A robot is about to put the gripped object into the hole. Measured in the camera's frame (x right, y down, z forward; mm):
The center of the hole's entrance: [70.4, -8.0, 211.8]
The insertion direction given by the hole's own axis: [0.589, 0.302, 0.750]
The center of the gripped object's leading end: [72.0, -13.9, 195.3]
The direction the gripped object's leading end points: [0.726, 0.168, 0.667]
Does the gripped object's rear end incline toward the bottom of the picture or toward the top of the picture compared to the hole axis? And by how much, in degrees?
5° down
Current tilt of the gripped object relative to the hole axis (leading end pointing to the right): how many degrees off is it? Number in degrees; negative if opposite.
+11
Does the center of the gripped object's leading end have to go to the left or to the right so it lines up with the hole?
Left
